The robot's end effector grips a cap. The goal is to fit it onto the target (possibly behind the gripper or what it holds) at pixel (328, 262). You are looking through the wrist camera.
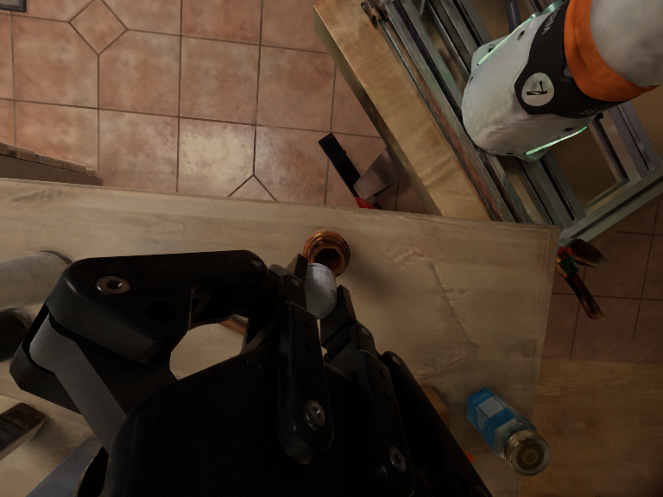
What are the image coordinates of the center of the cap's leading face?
(313, 283)

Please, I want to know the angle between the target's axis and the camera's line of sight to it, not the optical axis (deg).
9 degrees

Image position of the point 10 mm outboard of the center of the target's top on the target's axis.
(329, 264)

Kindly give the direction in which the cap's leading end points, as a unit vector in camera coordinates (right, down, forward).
[-0.05, -0.33, 0.94]

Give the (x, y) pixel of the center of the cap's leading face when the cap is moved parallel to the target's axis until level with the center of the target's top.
(313, 278)

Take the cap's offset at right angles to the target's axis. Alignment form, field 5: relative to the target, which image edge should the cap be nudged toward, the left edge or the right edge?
Right edge

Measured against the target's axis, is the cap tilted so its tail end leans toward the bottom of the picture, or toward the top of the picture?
Down

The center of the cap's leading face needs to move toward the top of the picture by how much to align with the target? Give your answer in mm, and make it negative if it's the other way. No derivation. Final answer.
11.3

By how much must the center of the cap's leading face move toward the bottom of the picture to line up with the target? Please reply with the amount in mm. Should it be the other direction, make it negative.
-11.3
